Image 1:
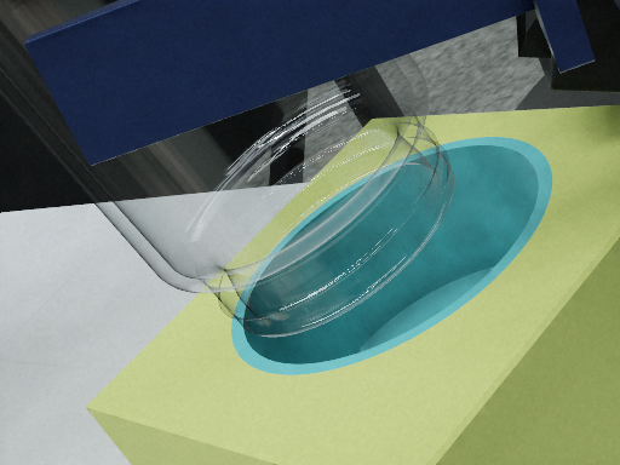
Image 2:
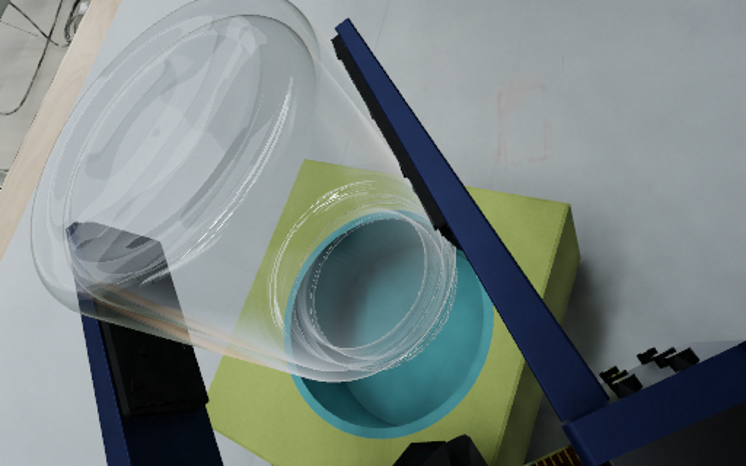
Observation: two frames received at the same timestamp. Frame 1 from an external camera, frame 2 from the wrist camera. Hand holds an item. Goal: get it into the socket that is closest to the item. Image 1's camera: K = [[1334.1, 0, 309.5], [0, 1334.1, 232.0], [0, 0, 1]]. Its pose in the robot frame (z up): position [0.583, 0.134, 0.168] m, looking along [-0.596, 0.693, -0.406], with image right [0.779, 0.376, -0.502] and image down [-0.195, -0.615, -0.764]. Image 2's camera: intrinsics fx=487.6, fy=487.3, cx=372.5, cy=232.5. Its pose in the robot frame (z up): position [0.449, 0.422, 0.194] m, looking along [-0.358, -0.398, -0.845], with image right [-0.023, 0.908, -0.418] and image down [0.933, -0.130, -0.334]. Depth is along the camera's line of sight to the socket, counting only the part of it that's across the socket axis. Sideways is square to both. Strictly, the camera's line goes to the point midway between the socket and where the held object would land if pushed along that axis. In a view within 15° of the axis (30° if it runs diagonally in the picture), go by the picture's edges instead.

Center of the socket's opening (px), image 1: [385, 247]
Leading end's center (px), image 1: [345, 245]
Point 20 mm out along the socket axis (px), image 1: [342, 179]
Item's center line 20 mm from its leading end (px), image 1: [295, 182]
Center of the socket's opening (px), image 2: [378, 315]
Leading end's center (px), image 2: [377, 286]
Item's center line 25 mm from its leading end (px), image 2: [344, 262]
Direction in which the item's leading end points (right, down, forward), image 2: [0.45, 0.40, 0.80]
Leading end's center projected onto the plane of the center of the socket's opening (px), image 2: [380, 288]
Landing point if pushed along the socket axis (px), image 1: [351, 254]
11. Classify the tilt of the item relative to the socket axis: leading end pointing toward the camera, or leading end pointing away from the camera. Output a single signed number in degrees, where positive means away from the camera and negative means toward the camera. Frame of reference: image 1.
-1
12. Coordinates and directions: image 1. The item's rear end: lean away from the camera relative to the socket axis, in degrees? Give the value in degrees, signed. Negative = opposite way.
1
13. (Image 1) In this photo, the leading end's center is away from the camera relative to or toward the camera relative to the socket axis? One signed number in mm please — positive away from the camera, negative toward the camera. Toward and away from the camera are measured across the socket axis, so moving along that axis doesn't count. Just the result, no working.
6.8
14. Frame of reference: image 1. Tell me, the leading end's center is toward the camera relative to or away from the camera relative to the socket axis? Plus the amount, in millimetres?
Away, 6.8 mm
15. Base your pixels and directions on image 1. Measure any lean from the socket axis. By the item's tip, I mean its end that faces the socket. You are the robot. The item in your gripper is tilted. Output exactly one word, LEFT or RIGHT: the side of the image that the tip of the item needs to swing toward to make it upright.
LEFT
